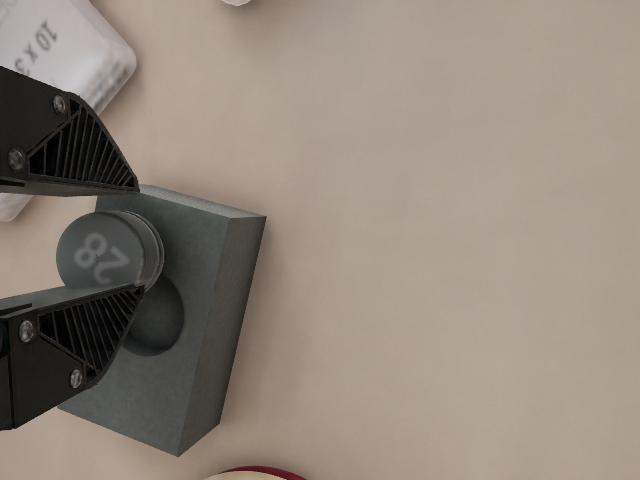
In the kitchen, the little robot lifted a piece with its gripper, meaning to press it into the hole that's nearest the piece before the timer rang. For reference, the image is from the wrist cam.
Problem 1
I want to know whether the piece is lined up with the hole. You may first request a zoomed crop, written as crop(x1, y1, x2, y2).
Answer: crop(20, 20, 370, 370)
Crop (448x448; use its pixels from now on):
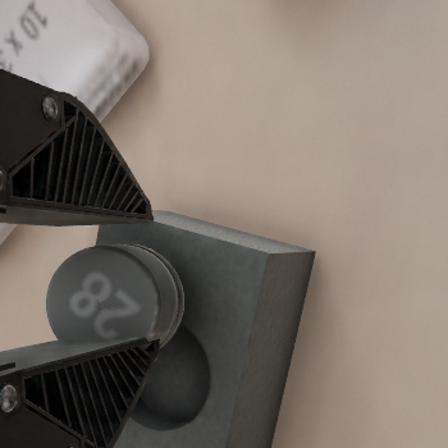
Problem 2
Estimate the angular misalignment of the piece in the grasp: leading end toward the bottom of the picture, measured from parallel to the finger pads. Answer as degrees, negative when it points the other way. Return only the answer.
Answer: 0
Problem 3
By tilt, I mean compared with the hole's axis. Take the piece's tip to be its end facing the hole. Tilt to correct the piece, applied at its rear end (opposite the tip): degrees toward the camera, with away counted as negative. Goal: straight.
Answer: -12°
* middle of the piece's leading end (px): (129, 300)
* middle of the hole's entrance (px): (158, 374)
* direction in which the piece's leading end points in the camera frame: [0.07, -0.03, 1.00]
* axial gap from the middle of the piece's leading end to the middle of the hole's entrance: 9 mm
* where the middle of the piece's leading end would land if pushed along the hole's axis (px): (147, 298)
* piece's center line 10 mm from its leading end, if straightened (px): (106, 304)
